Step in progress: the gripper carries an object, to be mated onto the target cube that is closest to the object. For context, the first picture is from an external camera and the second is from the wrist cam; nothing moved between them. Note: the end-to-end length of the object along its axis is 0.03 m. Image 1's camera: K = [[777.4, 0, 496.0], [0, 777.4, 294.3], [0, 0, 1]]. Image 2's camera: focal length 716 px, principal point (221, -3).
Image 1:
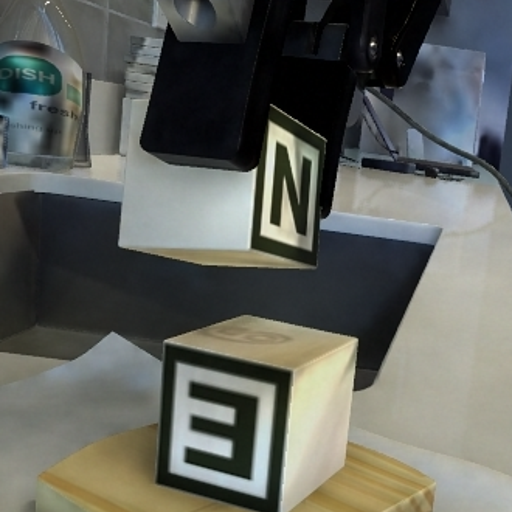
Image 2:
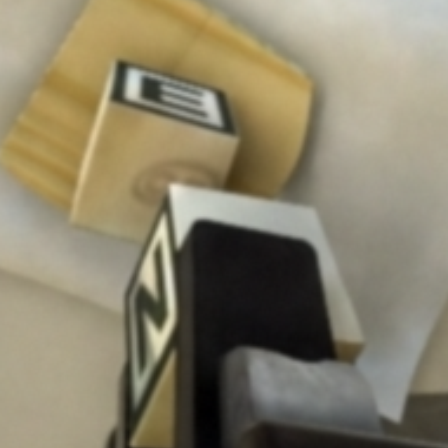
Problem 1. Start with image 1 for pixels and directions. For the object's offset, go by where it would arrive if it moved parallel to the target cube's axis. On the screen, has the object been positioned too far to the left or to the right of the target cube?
It has been positioned too far to the left.
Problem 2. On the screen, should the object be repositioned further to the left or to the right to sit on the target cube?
It should be repositioned further to the right.
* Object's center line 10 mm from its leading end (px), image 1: (227, 213)
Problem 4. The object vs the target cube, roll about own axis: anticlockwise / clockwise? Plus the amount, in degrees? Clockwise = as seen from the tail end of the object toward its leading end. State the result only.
0.4 deg anticlockwise
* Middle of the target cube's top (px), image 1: (267, 338)
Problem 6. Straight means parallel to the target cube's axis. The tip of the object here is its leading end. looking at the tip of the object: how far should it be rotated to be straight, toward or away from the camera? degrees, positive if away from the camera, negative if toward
+15.8°
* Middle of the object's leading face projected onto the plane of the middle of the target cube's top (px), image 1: (219, 322)
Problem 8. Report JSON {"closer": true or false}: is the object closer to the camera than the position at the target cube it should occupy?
{"closer": false}
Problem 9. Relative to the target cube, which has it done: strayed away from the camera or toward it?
away
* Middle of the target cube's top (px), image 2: (154, 183)
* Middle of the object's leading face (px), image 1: (223, 259)
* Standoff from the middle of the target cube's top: 14.2 mm
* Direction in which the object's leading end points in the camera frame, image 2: [-0.15, -0.45, 0.88]
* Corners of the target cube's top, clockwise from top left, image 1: (159, 339), (244, 313), (361, 337), (294, 369)
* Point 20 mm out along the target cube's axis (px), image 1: (275, 244)
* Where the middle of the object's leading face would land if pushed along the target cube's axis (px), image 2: (212, 215)
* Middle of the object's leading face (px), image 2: (218, 251)
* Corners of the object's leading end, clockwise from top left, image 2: (169, 181), (315, 206), (261, 312), (123, 295)
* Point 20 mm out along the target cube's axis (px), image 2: (154, 232)
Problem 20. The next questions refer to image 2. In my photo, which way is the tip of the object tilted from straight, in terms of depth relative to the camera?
Toward the camera
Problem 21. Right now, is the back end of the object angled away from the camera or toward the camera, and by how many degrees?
Away from the camera, 15.6 degrees
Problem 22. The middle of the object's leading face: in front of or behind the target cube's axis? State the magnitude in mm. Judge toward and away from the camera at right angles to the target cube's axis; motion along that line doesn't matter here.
8.8 mm behind
